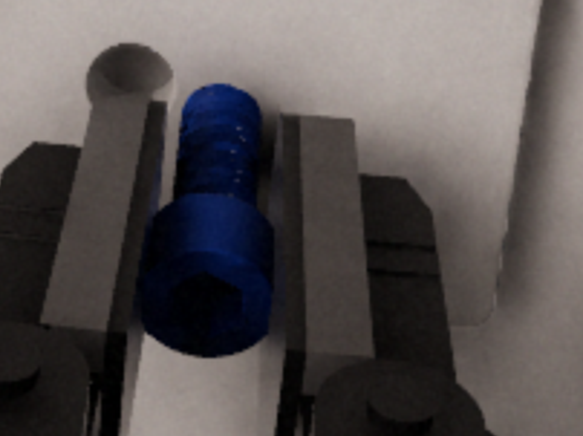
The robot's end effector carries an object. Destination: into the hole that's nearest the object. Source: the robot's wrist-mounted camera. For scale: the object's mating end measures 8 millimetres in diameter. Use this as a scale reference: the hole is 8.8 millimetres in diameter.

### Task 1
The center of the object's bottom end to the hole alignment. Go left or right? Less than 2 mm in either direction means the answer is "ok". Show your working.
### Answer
Leading end at [222, 113], hole at [130, 86]
Gap along the axis ≈ 1.5 mm
Pushed straight in, it lands at [222, 107]
Its miss has a component of 93.7 px right
Scale that way ≈ 9.92 px/mm
Offset = 93.7 / 9.92 = 9.4 mm
Final answer: Left
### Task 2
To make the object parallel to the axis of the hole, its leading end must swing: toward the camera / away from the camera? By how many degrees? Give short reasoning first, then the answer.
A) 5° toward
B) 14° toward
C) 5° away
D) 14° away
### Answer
If it were straight, the object would be seen about 22° from end-on
It's seen about 36° from end-on
Its rear end leans 36 - 22 = 14° away from the camera, so its leading end points toward the camera
Final answer: D
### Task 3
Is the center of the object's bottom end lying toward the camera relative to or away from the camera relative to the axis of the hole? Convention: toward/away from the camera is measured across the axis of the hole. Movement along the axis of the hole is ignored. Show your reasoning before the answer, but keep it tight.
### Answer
Leading end at [222, 113], hole at [130, 86]
Gap along the axis ≈ 1.5 mm
Pushed straight in, it lands at [222, 107]
Its miss has a component of 7.7 px away from the camera
Scale that way ≈ 9.25 px/mm
Offset = 7.7 / 9.25 = 0.8 mm
Final answer: Away
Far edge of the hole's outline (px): [125, 127]
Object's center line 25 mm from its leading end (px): [208, 281]
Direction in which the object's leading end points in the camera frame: [0.07, -0.52, 0.85]
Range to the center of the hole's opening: 17.9 cm
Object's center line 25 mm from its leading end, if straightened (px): [213, 221]
